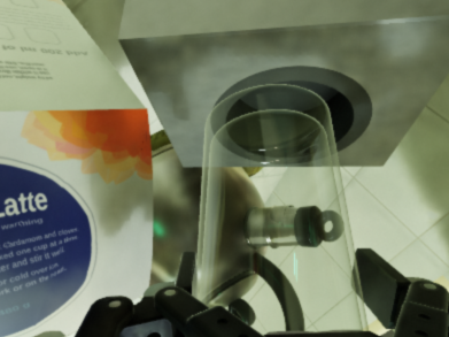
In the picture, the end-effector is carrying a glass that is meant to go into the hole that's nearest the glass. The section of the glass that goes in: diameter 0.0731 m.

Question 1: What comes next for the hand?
Swing the glass's back end 5 deg left and 4 deg towards the camera, pivoting on its leading end. Shift the glass 12.7 mm right and 15.0 mm away from the camera. Then push it straight in.
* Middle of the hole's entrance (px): (287, 126)
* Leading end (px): (265, 121)
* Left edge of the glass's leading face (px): (208, 127)
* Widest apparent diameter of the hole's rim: 129 px
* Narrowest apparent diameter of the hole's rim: 76 px
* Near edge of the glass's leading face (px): (264, 82)
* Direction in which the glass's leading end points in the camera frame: [-0.02, -0.98, 0.19]
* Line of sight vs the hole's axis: 56 deg
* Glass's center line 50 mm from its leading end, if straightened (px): (261, 203)
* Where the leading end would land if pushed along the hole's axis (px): (265, 111)
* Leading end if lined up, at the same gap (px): (286, 135)
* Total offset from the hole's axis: 19.6 mm
